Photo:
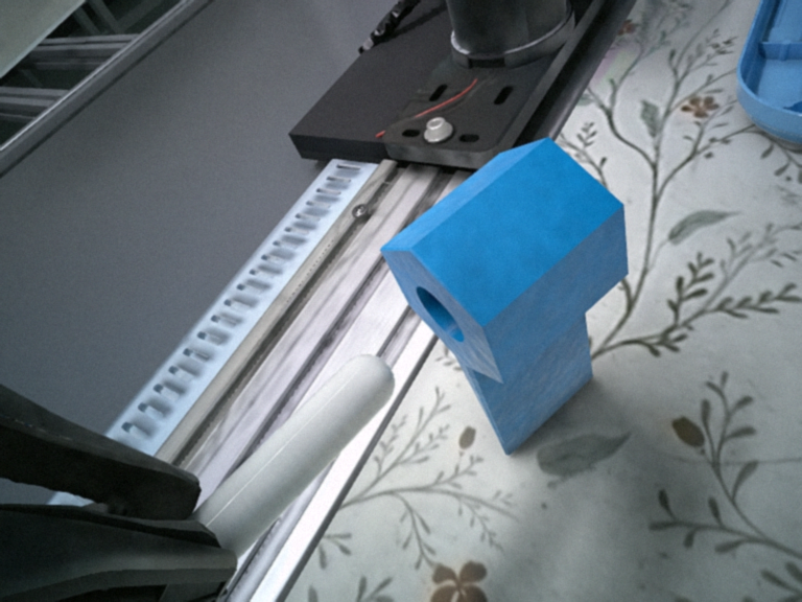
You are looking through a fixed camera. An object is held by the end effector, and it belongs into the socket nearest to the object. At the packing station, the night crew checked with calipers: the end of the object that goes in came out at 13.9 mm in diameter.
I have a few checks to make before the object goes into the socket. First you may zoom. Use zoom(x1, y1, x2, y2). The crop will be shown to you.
zoom(180, 220, 530, 570)
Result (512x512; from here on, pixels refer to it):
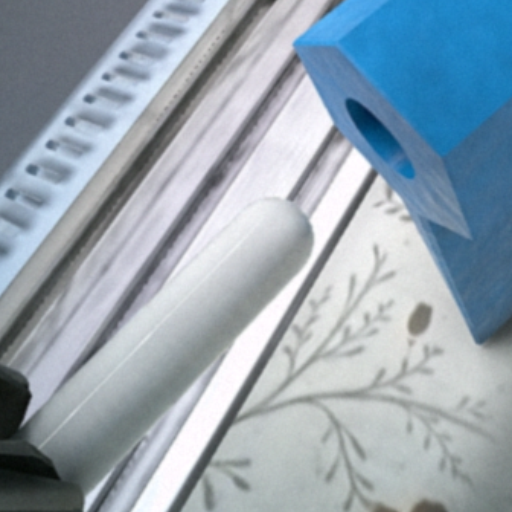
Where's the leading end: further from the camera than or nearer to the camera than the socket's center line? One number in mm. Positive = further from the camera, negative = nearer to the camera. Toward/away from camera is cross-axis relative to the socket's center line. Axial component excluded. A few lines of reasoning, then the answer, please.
Leading end at [302, 209], socket at [379, 138]
Gap along the axis ≈ 17.5 mm
Pushed straight in, it lands at [384, 139]
Its miss has a component of 3.7 px nearer to the camera
Scale that way ≈ 1.42 px/mm
Offset = 3.7 / 1.42 = 2.6 mm
Final answer: -2.6
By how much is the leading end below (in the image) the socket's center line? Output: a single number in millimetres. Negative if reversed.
+0.6
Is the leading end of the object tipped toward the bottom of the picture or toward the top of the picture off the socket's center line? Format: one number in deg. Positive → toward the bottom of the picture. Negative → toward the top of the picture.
-5
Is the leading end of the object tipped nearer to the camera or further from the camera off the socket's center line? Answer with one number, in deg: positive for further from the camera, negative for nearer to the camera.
-6
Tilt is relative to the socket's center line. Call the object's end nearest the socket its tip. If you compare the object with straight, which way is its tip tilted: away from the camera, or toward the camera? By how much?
Toward the camera, 6 degrees
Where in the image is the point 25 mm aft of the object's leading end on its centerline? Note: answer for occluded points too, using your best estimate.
[188, 325]
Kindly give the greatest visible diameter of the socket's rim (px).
104
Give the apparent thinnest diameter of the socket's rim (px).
24
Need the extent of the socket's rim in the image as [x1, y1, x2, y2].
[345, 98, 414, 179]
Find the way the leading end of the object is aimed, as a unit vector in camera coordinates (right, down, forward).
[0.70, -0.70, 0.10]
